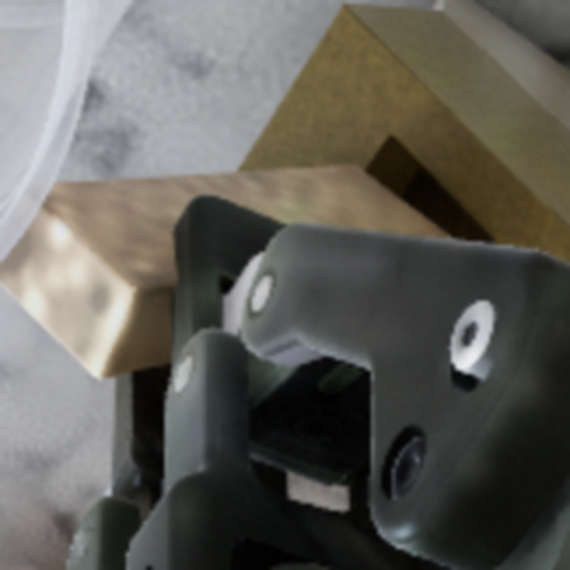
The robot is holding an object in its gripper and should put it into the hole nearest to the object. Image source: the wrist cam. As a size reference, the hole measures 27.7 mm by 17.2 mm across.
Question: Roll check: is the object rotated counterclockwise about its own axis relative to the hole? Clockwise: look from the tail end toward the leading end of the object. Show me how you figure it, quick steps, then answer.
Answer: Across its leading end, its midline runs from (372, 275) to (408, 202)
Matched to the hole, that would run from (367, 270) to (413, 207)
So it's rolled about 10° counterclockwise
Final answer: yes

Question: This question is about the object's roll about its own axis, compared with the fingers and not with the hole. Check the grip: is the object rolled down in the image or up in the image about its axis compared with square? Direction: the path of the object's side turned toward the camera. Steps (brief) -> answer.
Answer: Across its leading end, its midline runs from (372, 275) to (408, 202)
Square in the fingers, that would run from (368, 271) to (412, 206)
So it's rolled about 8° up in the image
Final answer: up

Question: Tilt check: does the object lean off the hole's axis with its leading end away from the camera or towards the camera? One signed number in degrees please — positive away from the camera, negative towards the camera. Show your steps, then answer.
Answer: Leading end at (390, 239)
50 mm back along its center line: (183, 264)
If it were straight, that would be at (184, 264)
The difference has a component of 0.5 px away from the camera
At about 5.18 px/mm, that's 0.5 / 5.18 = 0.1 mm
Its tail end leans asin(0.1 / 50) = 0° that way
Final answer: 0
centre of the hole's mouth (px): (415, 225)
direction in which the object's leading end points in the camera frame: [0.65, -0.06, 0.76]
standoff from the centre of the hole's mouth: 4.7 mm
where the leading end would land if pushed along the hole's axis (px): (406, 237)
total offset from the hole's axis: 2.9 mm
